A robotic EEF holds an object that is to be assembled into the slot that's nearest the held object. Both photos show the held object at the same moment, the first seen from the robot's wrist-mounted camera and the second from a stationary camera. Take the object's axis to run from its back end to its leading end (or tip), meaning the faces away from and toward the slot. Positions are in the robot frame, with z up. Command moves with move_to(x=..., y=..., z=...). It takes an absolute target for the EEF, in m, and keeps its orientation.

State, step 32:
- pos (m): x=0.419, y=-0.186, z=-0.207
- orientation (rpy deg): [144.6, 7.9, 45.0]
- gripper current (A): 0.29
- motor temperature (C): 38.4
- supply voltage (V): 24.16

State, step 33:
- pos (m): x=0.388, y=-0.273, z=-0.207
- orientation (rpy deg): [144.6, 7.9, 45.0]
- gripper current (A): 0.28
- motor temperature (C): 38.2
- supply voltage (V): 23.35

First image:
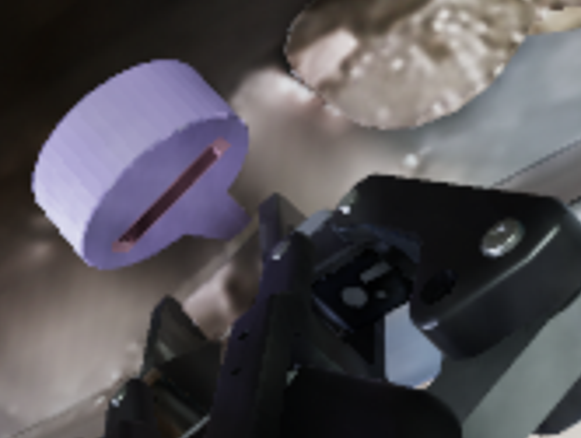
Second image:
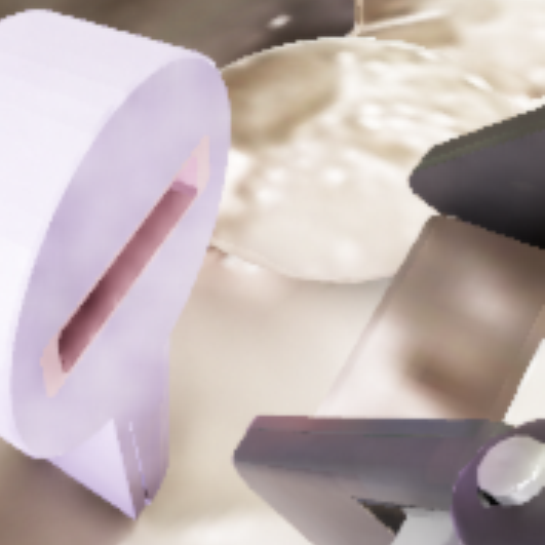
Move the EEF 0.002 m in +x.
move_to(x=0.390, y=-0.273, z=-0.207)
